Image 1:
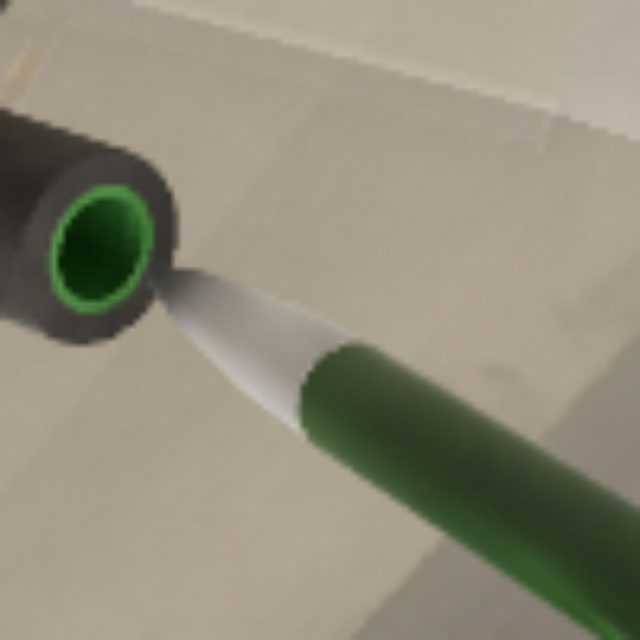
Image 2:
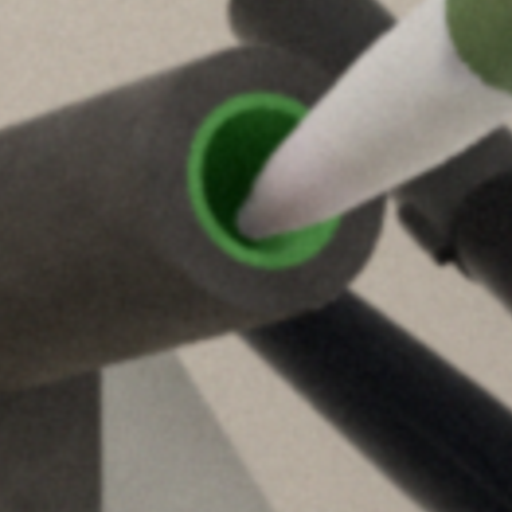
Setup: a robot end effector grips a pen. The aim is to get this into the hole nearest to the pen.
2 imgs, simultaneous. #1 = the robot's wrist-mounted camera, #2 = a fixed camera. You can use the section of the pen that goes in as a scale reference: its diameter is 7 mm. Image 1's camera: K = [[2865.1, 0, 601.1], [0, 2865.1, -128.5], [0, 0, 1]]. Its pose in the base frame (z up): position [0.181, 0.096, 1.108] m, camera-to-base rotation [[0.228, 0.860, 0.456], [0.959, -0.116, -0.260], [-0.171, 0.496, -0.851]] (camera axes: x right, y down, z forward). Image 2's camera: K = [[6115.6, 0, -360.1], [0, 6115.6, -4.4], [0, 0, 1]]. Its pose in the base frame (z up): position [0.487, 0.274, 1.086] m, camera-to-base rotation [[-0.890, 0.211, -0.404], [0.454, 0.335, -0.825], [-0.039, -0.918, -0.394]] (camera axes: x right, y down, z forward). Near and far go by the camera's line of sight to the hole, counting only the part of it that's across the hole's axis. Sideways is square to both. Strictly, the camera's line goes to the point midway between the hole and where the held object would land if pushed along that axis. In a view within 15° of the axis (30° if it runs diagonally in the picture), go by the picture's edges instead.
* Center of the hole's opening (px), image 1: [101, 248]
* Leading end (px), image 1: [154, 273]
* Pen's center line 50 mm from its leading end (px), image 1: [478, 480]
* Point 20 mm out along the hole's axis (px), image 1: [261, 308]
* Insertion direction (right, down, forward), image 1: [-0.74, -0.15, 0.65]
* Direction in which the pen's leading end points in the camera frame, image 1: [-0.57, -0.18, 0.80]
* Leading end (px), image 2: [243, 229]
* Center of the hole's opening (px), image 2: [267, 180]
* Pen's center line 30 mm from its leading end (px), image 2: [494, 38]
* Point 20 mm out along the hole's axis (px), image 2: [429, 129]
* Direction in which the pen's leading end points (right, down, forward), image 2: [-0.38, 0.38, 0.84]
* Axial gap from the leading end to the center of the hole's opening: 2.3 mm
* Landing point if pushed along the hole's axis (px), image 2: [226, 234]
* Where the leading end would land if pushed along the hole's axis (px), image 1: [137, 267]
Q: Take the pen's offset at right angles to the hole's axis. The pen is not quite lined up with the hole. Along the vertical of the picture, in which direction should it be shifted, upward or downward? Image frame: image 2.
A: Upward
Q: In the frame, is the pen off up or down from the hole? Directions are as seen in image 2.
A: down
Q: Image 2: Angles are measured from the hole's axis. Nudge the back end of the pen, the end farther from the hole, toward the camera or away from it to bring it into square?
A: Toward the camera
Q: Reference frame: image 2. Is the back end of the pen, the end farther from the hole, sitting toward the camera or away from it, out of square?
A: Away from it
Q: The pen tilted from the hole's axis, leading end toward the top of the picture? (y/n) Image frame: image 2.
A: No
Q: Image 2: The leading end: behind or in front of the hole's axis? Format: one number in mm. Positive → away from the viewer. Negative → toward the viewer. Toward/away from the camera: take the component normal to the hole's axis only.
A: -3.8
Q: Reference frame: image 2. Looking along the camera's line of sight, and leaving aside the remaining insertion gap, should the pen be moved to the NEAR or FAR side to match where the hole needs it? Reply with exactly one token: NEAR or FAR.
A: FAR
